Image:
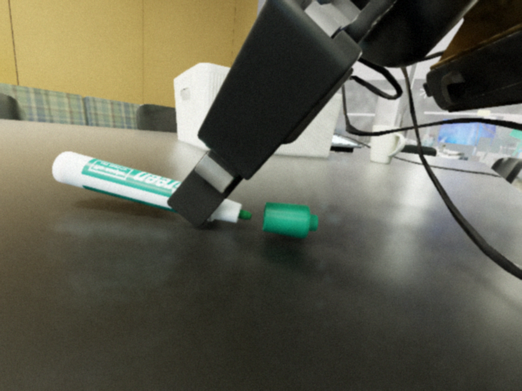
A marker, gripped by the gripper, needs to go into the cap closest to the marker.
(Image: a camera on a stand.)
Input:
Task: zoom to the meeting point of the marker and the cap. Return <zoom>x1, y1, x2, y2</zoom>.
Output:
<zoom>190, 160, 290, 260</zoom>
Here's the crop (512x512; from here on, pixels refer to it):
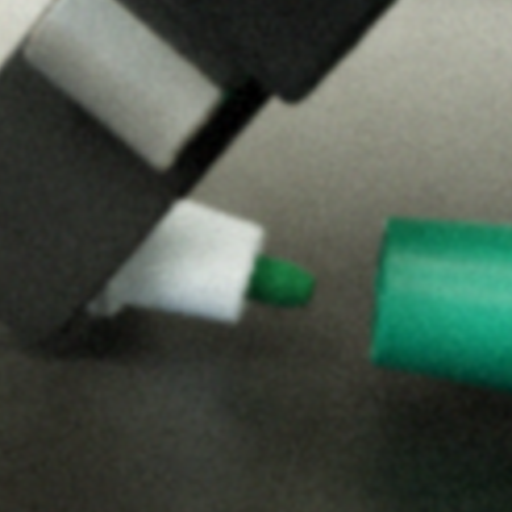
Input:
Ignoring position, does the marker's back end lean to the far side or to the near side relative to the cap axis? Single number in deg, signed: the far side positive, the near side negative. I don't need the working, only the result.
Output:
1
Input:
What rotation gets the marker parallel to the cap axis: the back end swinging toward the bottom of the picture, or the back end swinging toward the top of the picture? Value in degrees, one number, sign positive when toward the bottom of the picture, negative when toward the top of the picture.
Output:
9
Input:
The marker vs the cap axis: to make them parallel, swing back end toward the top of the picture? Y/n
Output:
no
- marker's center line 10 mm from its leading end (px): (226, 269)
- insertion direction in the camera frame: [0.99, 0.11, 0.02]
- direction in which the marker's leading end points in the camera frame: [0.97, 0.26, -0.02]
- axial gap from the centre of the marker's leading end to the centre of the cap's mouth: 7.0 mm
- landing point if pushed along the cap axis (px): (375, 299)
